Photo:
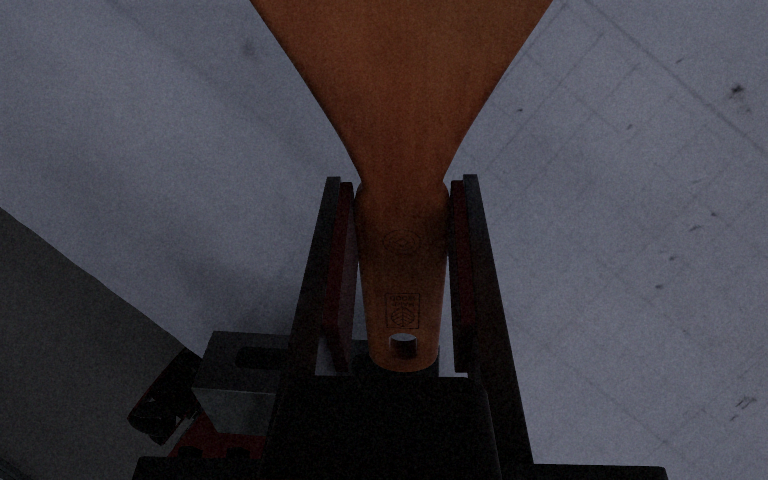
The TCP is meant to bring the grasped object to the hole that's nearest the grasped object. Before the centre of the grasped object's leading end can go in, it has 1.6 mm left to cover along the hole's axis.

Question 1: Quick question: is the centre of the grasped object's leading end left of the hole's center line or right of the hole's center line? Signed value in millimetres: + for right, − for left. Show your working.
Leading end at (403,364), hole at (385,366)
Gap along the axis ≈ 1.6 mm
Pushed straight in, it lands at (403,366)
Its miss has a component of 17.9 px right
Scale that way ≈ 2.59 px/mm
Offset = 17.9 / 2.59 = 6.9 mm
Answer: +6.9

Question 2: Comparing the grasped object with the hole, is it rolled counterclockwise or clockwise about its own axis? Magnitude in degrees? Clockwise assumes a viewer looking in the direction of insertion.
3° counterclockwise

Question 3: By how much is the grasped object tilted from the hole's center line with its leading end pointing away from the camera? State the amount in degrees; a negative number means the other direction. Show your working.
If it were straight, the grasped object would be seen about 30° from end-on
It's seen about 27° from end-on
Its tail end leans 30 - 27 = 3° towards the camera, so its leading end points away from the camera
Answer: +3

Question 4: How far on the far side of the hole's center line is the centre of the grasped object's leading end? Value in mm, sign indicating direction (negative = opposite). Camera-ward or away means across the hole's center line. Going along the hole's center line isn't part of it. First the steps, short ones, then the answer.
Leading end at (403,364), hole at (385,366)
Gap along the axis ≈ 1.6 mm
Pushed straight in, it lands at (403,366)
Its miss has a component of 0.8 px towards the camera
Scale that way ≈ 2.3 px/mm
Offset = 0.8 / 2.3 = 0.3 mm
Answer: -0.3

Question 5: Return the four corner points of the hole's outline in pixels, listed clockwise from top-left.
(353,353), (420,357), (418,380), (350,375)

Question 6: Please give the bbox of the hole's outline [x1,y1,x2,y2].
[350, 353, 420, 380]

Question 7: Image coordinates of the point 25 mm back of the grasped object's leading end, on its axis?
(403,331)

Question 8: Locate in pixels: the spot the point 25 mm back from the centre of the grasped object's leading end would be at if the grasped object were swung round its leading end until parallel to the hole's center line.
(403,327)

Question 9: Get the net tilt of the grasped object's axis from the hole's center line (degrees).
4
